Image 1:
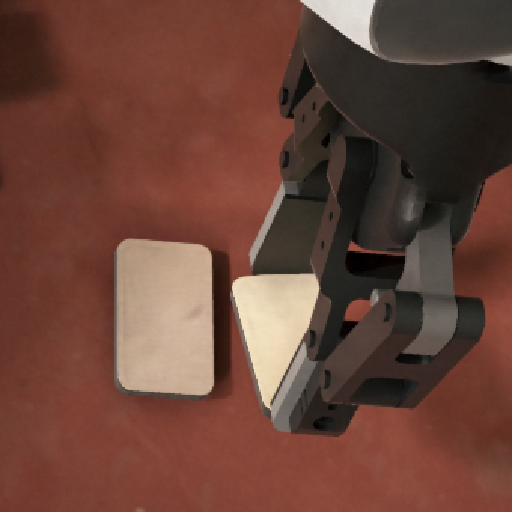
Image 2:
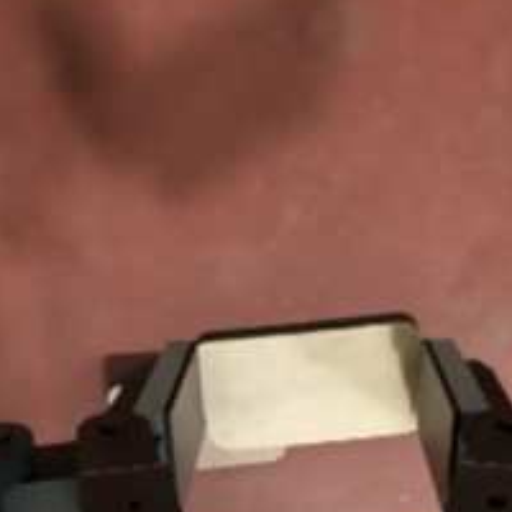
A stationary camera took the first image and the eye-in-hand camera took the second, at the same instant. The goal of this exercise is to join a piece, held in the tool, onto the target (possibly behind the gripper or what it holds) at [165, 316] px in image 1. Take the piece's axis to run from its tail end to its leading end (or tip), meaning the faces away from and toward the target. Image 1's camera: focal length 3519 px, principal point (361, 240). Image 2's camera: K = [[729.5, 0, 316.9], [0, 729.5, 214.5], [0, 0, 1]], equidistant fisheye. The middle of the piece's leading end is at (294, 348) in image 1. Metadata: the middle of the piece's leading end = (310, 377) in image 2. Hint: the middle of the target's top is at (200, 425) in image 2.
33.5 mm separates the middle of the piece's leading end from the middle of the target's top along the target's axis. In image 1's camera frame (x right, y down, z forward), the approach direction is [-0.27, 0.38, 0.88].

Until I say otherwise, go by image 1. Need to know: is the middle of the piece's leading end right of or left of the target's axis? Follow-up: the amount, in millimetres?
Right, 30.2 mm
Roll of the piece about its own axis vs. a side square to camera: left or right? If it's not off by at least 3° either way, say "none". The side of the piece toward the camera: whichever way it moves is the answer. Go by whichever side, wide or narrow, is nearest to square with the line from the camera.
Right
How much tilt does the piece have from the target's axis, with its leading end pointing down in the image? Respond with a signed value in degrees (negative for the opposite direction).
15
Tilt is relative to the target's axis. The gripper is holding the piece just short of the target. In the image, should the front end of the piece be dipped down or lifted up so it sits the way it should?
up
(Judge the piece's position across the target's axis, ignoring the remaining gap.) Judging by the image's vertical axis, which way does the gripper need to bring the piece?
Up
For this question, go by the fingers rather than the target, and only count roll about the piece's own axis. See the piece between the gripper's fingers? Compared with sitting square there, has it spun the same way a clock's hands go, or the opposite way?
It has spun the opposite way to a clock's hands, by 6°.
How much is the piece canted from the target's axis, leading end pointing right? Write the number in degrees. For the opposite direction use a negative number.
7
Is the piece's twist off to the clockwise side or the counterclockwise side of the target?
counterclockwise
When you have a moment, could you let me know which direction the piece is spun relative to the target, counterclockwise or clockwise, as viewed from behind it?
Counterclockwise
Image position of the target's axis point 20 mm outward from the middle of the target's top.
(181, 290)
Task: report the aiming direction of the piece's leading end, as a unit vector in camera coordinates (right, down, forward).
[-0.14, 0.62, 0.77]
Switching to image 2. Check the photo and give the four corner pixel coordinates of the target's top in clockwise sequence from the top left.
(105, 385), (287, 369), (286, 459), (116, 477)
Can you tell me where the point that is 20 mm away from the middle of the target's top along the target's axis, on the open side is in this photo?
(211, 466)
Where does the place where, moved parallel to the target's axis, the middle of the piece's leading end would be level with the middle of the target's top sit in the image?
(275, 319)
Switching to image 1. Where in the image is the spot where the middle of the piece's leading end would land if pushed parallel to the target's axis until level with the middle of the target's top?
(264, 389)
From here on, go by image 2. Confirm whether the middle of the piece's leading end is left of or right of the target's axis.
Right
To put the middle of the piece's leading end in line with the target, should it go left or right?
Left
